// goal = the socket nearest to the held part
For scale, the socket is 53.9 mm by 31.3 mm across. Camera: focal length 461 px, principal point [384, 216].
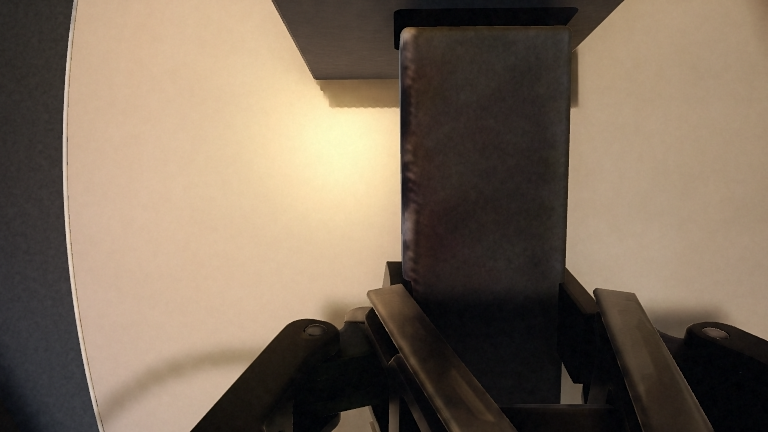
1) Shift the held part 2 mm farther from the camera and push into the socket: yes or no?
No. Tilt the held part's back end 8° closer to the camera, pivoting on its leading end. Then make that move, and guide it straight in.

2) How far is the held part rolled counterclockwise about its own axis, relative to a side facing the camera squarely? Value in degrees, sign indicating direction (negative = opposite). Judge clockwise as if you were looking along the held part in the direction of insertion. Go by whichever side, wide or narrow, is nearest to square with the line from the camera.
-11
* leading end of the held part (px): [478, 36]
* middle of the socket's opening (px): [477, 30]
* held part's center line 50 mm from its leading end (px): [477, 194]
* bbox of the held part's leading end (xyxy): [399, 22, 574, 47]
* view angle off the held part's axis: 76°
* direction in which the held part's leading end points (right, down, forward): [-0.01, -0.99, -0.12]
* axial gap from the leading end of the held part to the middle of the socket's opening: 3 mm
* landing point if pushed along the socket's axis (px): [478, 28]
